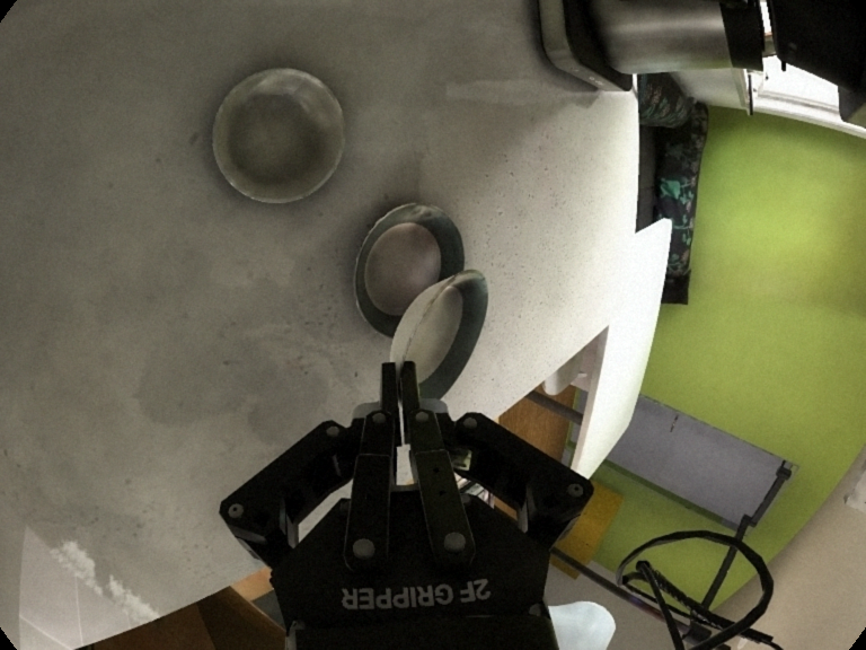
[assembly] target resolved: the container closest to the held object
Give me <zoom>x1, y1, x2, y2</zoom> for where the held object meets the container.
<zoom>230, 70, 620, 460</zoom>
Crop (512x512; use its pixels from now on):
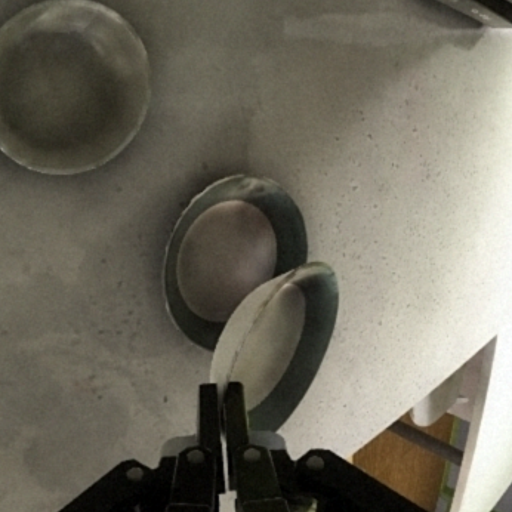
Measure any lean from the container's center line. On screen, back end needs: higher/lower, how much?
Higher, 2°
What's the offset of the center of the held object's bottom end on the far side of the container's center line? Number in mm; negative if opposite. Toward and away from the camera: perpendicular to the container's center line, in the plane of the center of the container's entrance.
-2.8
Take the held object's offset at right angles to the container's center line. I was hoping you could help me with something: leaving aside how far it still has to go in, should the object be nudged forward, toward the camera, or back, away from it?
back
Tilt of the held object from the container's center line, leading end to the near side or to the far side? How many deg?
18 deg to the near side
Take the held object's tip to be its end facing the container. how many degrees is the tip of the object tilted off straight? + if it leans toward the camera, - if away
+18°
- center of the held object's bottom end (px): [250, 342]
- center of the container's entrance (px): [243, 265]
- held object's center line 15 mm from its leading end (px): [277, 356]
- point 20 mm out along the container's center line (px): [270, 274]
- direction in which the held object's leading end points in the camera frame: [-0.81, -0.39, 0.43]
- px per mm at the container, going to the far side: 1.6
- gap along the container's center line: 26.8 mm
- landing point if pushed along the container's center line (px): [215, 325]
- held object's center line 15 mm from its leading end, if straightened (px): [272, 353]
